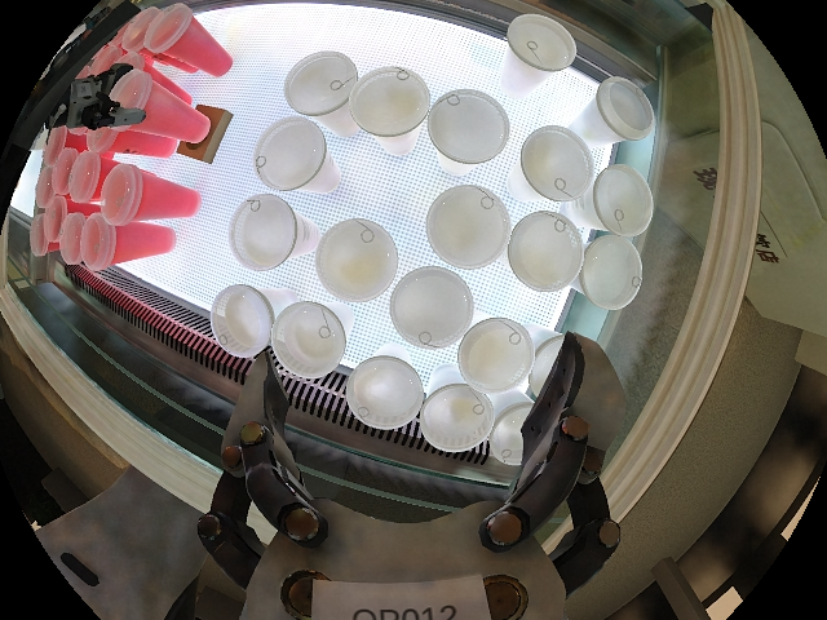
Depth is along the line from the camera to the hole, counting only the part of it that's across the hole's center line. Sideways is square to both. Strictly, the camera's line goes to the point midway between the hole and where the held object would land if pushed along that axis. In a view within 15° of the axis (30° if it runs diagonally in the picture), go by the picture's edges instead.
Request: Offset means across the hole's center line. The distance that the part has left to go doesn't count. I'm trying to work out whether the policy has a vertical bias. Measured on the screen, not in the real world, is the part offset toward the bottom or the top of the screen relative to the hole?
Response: Top
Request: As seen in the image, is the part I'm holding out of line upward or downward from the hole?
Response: upward
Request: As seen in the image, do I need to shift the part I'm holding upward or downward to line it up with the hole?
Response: downward
